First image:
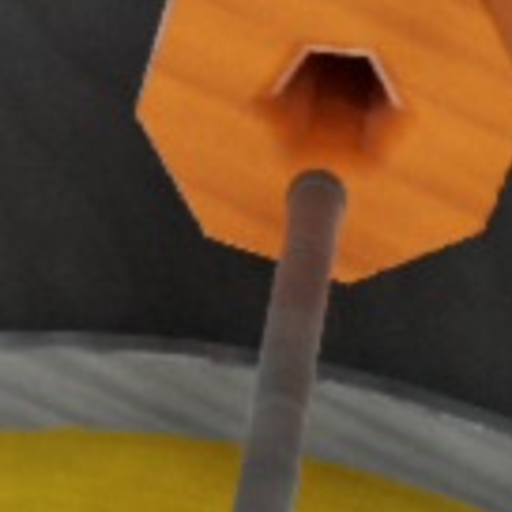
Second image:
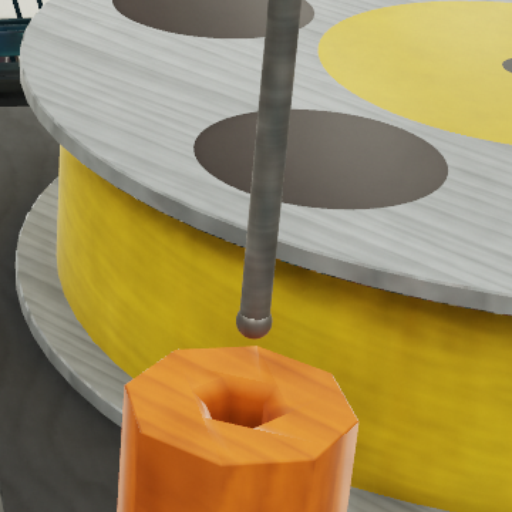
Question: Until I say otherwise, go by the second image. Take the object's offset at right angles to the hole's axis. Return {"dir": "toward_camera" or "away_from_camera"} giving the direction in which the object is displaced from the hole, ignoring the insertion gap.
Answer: {"dir": "away_from_camera"}
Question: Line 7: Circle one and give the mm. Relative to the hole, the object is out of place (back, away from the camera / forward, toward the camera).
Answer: Back, away from the camera, 1 mm
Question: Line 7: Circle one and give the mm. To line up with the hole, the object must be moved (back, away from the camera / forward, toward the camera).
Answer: Forward, toward the camera, 1 mm
